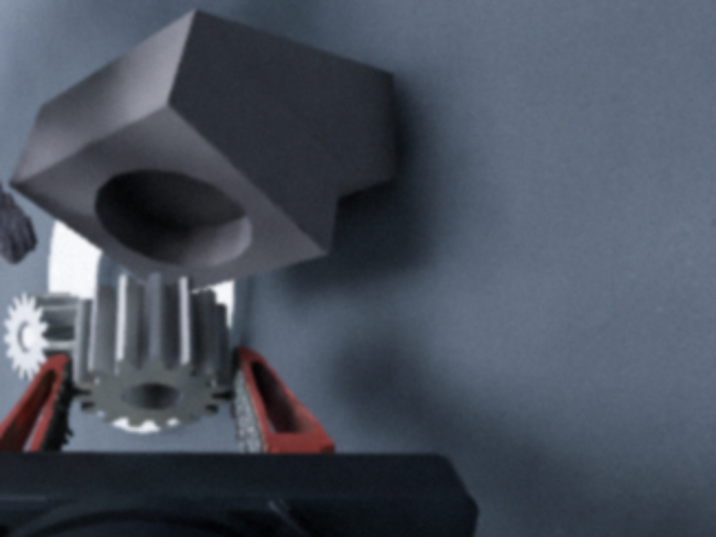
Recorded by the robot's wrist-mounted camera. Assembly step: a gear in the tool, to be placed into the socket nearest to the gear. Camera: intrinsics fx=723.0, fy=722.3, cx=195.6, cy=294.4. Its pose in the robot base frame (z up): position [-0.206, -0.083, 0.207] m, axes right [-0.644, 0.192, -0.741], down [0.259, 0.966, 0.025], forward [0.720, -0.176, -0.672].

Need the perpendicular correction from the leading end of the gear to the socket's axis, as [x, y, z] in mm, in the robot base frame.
[-10.7, -4.0, 7.0]
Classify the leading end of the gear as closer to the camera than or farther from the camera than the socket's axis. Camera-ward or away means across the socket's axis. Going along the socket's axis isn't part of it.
Farther
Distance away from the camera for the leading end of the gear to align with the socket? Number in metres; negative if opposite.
-0.0133
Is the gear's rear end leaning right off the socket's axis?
Yes
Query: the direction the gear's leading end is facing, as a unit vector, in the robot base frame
[0.20, -0.91, -0.37]
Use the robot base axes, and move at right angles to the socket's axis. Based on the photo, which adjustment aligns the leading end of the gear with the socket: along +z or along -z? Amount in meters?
0.0070 m +z
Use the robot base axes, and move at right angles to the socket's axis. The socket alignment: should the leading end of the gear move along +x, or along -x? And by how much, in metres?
0.0107 m -x
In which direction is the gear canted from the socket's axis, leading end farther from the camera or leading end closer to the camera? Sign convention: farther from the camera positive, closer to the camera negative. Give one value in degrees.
+6.2
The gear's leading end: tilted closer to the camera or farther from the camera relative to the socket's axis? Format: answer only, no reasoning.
Farther
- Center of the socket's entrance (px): (172, 222)
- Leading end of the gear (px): (152, 315)
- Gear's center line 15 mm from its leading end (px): (152, 362)
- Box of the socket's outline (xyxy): [94, 169, 250, 266]
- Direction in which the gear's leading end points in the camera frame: [-0.02, -0.83, 0.55]
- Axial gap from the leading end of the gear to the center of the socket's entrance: 0.0230 m
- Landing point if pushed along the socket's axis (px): (170, 248)
